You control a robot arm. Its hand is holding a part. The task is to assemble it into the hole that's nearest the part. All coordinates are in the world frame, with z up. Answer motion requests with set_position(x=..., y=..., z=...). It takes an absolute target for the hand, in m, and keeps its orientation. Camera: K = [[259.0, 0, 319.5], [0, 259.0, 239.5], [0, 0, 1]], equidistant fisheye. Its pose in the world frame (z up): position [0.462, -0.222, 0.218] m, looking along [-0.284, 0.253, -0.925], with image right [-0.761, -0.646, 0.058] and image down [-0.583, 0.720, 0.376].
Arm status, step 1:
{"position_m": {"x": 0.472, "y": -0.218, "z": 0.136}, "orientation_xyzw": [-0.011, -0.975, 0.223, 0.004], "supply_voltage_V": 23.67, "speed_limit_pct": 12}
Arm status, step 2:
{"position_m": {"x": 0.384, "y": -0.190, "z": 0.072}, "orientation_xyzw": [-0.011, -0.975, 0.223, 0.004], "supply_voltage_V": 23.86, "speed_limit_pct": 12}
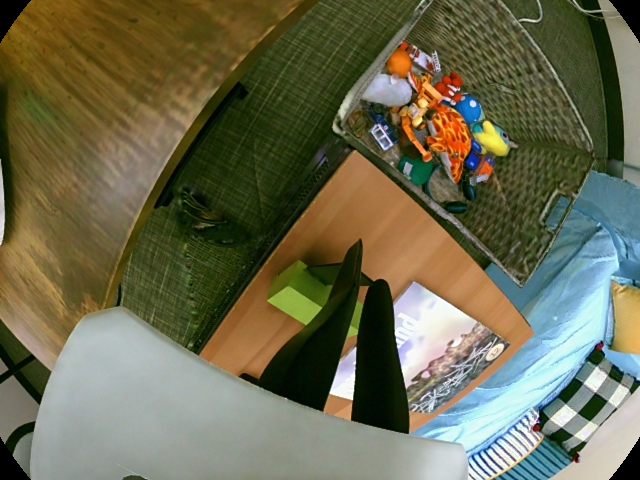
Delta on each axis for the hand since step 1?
{"x": -0.088, "y": 0.028, "z": -0.064}

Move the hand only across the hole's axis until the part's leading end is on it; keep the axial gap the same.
set_position(x=0.384, y=-0.190, z=0.073)
